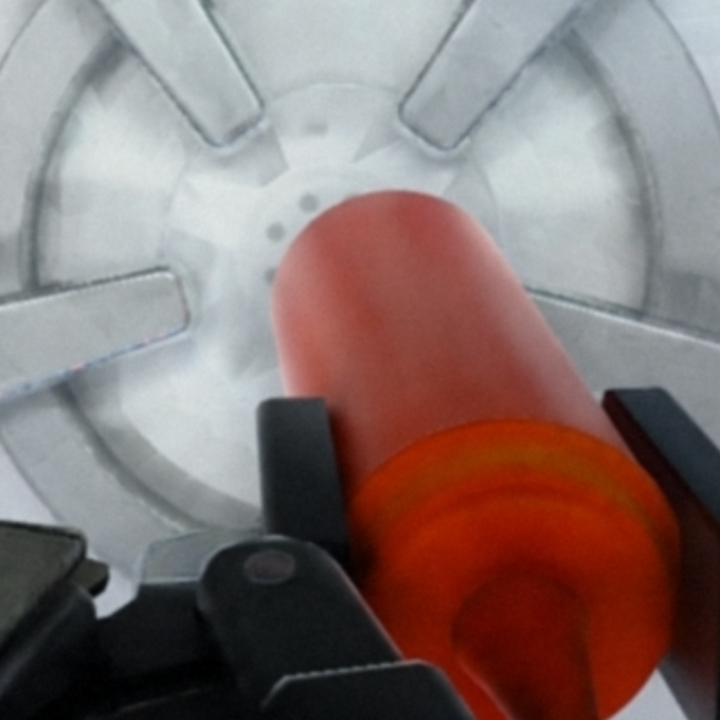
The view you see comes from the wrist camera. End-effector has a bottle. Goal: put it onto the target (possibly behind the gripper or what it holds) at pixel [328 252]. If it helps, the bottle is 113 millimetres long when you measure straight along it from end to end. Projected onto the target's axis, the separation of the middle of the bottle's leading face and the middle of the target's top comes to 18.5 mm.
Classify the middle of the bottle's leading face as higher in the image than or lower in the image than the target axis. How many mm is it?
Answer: lower, 7 mm
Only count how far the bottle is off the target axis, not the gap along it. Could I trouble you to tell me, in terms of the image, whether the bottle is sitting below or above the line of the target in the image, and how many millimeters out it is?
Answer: Below, 7 mm
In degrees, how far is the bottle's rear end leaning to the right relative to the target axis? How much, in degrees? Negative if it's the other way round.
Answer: 7
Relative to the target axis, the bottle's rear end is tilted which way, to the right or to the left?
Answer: right
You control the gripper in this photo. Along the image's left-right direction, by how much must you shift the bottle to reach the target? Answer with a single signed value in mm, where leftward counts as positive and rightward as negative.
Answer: +10 mm
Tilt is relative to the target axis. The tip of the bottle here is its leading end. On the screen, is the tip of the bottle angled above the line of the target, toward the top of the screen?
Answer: Yes
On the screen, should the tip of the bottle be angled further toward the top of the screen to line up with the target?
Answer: No
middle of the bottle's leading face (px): x=388, y=300
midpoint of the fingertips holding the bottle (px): x=457, y=471
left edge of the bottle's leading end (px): x=270, y=304
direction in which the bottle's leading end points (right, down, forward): [0.05, -0.28, 0.96]
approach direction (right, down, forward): [0.18, 0.00, 0.98]
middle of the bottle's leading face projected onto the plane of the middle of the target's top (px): x=388, y=295
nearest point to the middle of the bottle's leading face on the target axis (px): x=323, y=254
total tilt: 18°
